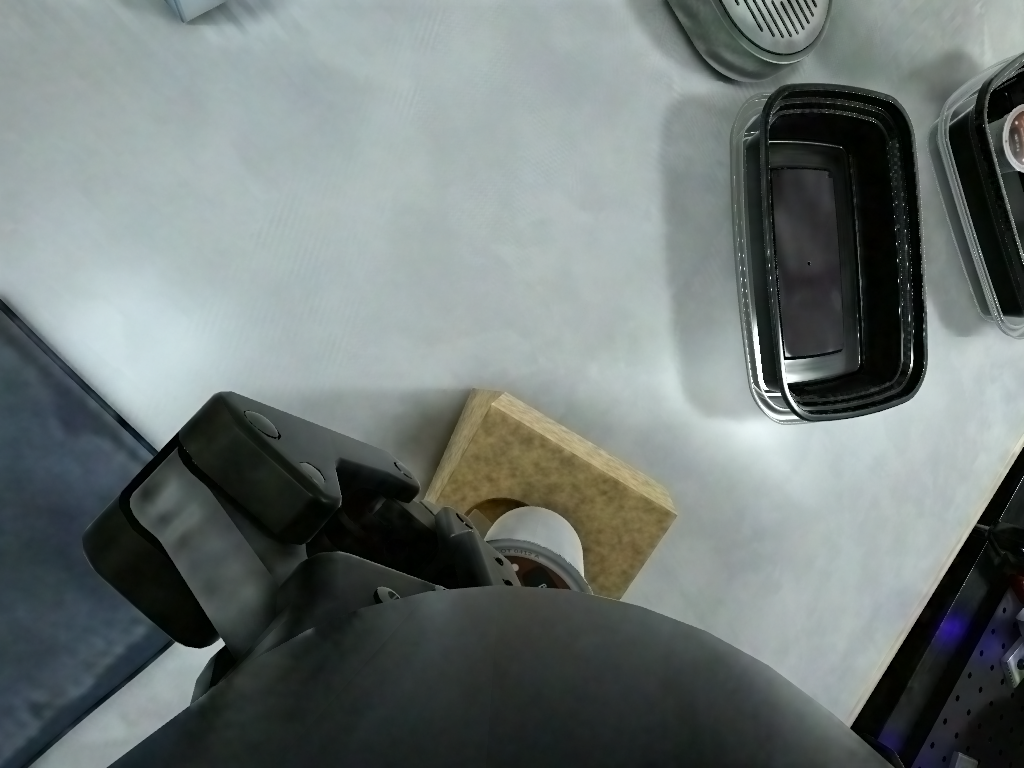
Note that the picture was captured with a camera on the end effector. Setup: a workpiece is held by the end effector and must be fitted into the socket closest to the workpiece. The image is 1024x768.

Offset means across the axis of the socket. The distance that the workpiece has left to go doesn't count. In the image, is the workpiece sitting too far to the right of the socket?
Yes

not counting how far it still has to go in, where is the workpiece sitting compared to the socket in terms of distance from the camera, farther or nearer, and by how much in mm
nearer, 12.5 mm

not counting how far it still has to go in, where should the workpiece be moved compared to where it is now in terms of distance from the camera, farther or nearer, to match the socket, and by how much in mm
farther, 12.5 mm

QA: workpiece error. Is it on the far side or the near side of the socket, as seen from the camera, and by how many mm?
Near side, 12.5 mm
